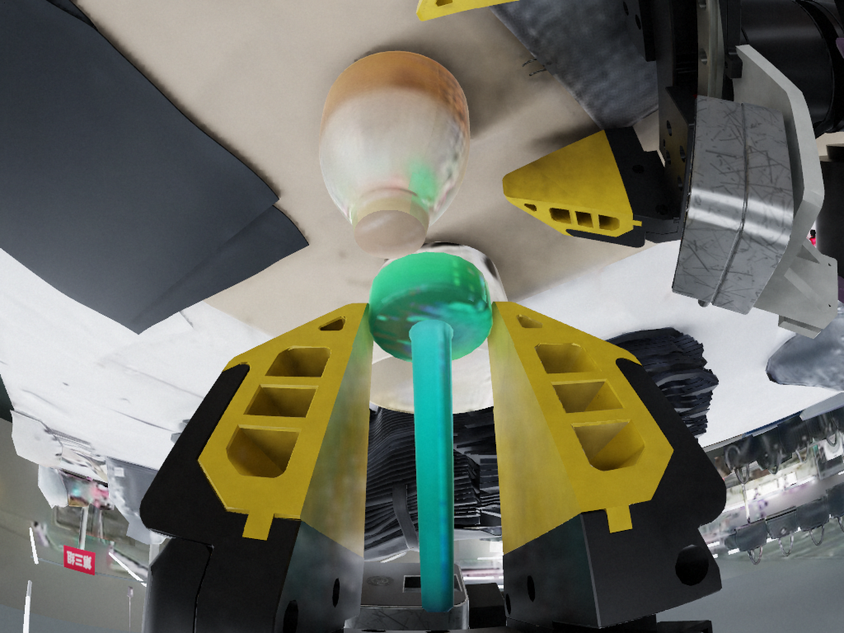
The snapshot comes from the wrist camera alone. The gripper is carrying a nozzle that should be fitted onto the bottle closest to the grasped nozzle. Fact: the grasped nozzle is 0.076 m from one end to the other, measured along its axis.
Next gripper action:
Tilt the nozzle's back end 9° away from the camera, pivoting on its leading end. Shift the nozzle 11.8 mm left and 10.0 mm away from the camera. Then guide it straight on.
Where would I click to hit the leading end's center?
(429, 295)
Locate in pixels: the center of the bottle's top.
(389, 235)
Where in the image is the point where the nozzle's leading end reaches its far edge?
(427, 332)
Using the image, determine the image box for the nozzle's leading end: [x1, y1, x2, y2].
[369, 249, 488, 332]
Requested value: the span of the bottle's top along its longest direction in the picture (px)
73 px
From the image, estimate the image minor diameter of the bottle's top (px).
50 px
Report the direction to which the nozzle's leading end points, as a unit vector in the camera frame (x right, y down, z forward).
[-0.02, -0.76, 0.65]
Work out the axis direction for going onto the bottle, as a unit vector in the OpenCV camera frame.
[-0.02, -0.85, 0.53]
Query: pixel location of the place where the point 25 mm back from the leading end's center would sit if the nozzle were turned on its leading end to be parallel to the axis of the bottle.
(432, 382)
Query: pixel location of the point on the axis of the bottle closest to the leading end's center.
(386, 315)
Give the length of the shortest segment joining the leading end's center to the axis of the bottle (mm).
15.5 mm
